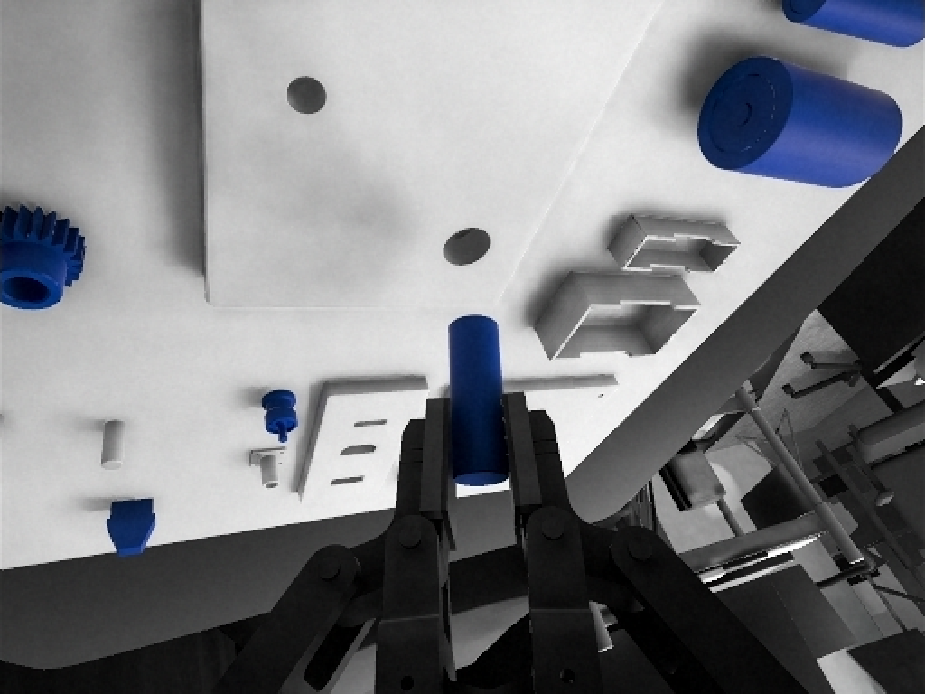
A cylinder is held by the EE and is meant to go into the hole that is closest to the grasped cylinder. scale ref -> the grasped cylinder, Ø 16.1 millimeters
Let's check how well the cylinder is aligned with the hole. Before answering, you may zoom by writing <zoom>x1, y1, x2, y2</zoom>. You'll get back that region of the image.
<zoom>250, 150, 600, 500</zoom>
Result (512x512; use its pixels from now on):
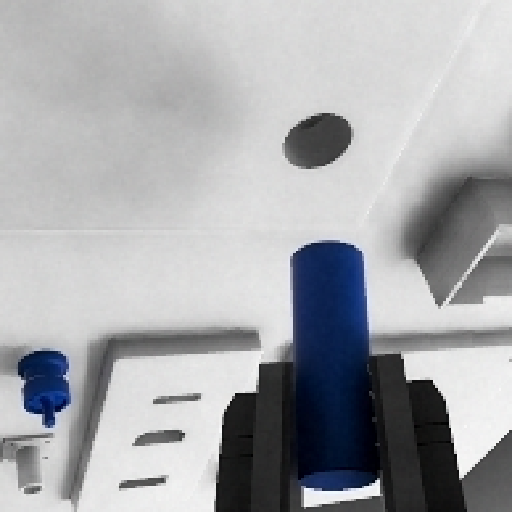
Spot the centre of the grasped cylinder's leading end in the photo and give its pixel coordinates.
[326, 258]
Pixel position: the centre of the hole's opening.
[317, 142]
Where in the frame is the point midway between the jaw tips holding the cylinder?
[334, 413]
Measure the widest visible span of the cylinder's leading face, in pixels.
73 px
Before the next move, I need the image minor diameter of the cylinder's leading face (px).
37 px
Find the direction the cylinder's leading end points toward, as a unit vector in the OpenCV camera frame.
[-0.04, -0.88, 0.47]
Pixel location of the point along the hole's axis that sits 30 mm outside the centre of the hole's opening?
[358, 238]
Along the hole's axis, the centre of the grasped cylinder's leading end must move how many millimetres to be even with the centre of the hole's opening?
28 mm
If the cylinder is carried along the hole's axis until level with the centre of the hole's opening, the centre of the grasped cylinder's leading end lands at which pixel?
[292, 168]
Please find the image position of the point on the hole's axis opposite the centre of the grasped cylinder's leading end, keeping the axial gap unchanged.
[356, 231]
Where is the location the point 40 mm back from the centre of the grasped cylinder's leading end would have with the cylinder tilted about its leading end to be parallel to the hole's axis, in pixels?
[388, 416]
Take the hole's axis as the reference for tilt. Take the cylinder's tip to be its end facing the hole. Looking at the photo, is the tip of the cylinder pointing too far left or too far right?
It's pointing too far right.
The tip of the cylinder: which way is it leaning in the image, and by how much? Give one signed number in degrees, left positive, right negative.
-16°
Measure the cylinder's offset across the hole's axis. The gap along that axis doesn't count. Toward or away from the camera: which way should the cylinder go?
Toward the camera
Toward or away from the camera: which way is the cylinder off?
Away from the camera
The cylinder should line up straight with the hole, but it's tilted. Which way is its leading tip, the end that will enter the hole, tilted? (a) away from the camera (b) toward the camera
b
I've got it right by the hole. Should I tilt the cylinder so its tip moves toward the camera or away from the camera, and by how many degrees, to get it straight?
Tip away from the camera, 3°
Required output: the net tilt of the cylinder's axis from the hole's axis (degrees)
16°
